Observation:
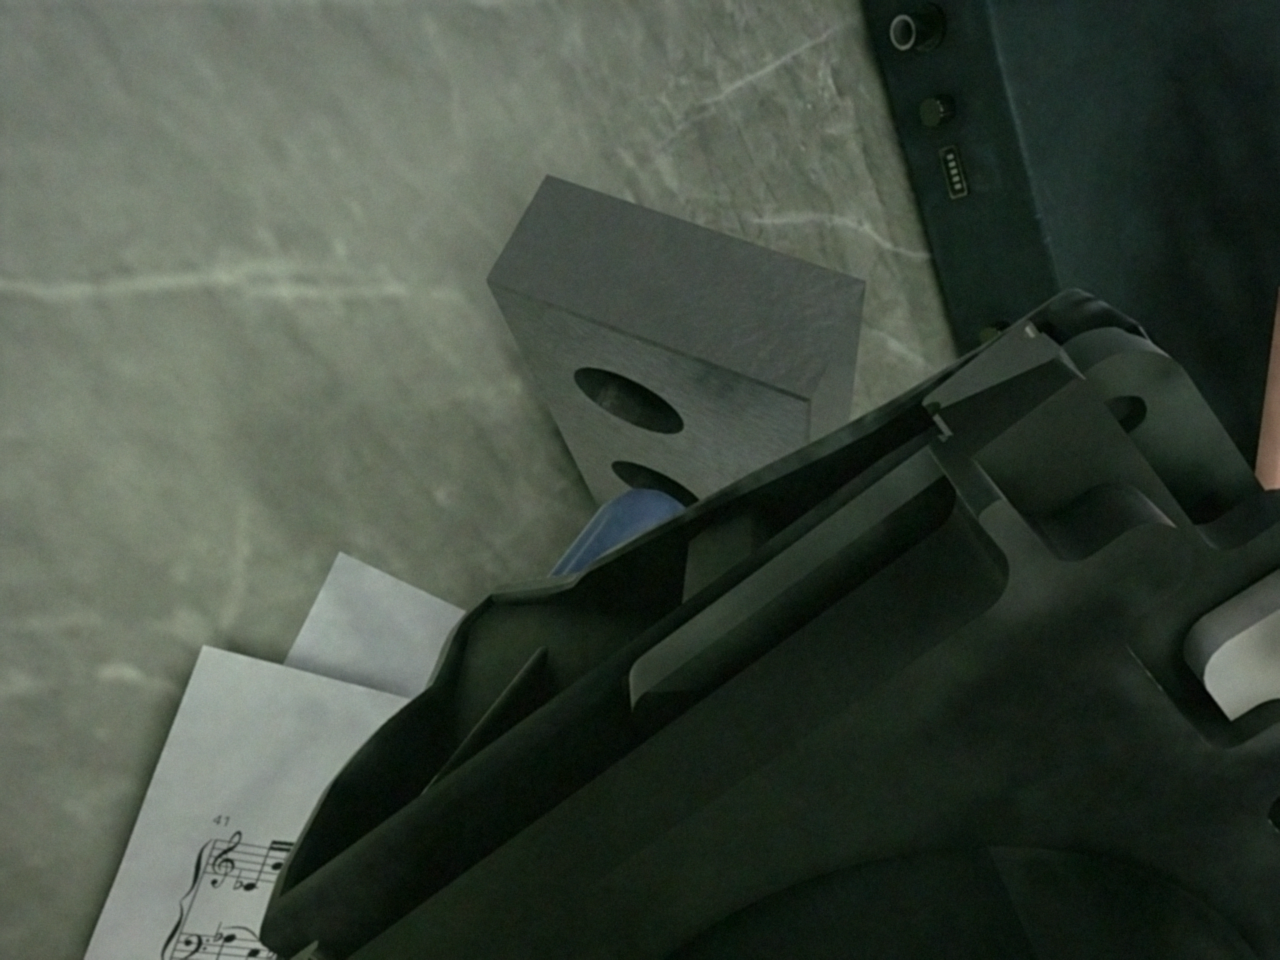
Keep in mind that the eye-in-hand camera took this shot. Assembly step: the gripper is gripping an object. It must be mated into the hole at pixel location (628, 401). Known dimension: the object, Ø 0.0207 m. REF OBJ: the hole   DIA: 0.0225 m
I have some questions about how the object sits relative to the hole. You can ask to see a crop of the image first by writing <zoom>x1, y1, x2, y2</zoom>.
<zoom>430, 260, 810, 640</zoom>
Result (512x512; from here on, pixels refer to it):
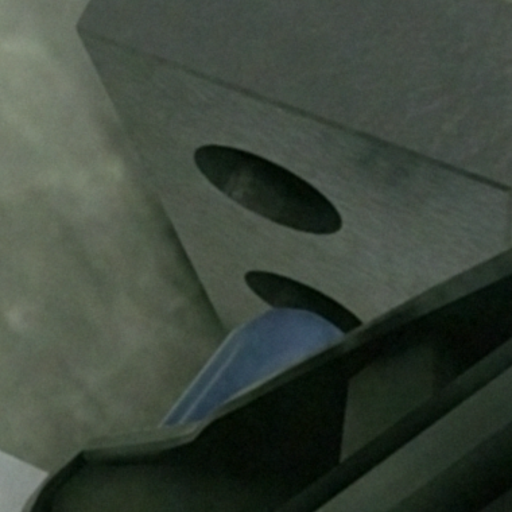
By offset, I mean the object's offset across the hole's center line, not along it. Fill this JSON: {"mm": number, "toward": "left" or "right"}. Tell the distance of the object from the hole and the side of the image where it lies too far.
{"mm": 16.0, "toward": "right"}
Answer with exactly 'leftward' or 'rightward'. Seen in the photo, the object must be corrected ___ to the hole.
leftward
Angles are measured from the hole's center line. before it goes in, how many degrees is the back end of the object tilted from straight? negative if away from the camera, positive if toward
+2°
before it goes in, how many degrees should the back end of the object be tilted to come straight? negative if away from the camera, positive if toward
-2°
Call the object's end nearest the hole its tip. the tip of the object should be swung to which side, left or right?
left
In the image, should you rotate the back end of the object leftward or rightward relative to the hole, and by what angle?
Rightward, 10°
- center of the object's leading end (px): (327, 335)
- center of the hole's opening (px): (267, 191)
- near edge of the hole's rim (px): (277, 164)
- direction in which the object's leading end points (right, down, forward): [0.58, -0.76, 0.30]
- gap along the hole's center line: 14.6 mm
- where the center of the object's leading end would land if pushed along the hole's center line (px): (372, 242)
